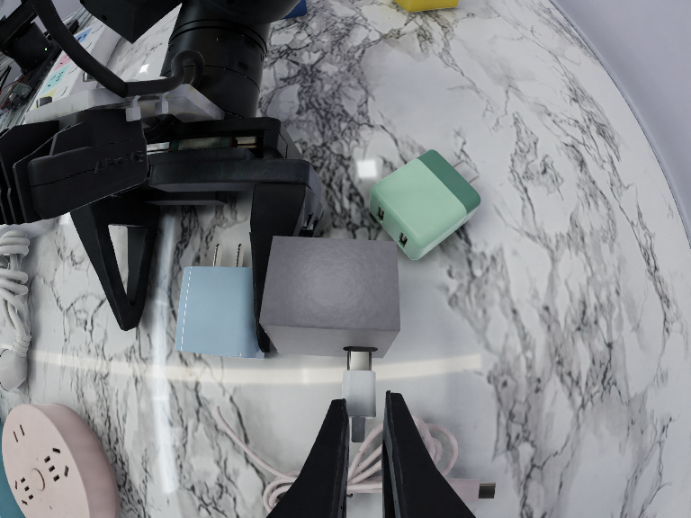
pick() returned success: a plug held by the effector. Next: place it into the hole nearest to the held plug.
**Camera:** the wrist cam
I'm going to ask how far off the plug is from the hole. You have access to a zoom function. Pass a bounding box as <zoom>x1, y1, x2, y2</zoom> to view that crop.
<zoom>300, 310, 460, 470</zoom>
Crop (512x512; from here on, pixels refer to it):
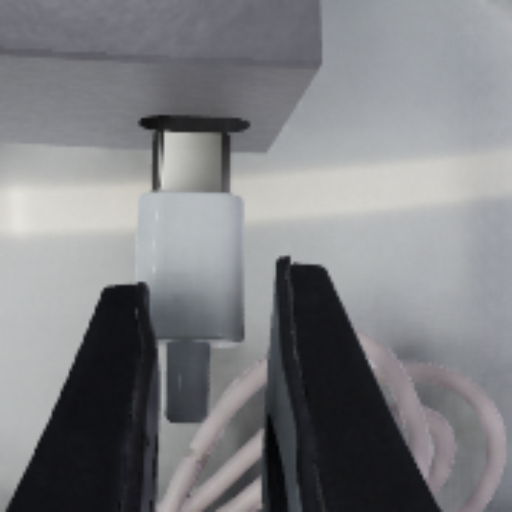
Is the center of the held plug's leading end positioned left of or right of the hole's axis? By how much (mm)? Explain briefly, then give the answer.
Leading end at (191, 134), hole at (194, 124)
Gap along the axis ≈ 0.9 mm
Pushed straight in, it lands at (192, 126)
Its miss has a component of 2.2 px left
Scale that way ≈ 9.45 px/mm
Offset = 2.2 / 9.45 = 0.2 mm
=> Left, 0.2 mm
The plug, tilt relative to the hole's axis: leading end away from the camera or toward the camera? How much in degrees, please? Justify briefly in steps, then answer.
If it were straight, the plug would be seen about 76° from end-on
It's seen about 70° from end-on
Its rear end leans 76 - 70 = 6° toward the camera, so its leading end points away from the camera
=> Away, 6 degrees
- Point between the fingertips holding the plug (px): (188, 323)
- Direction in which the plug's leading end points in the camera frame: [0.03, -0.81, 0.59]
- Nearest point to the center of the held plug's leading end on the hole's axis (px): (194, 133)
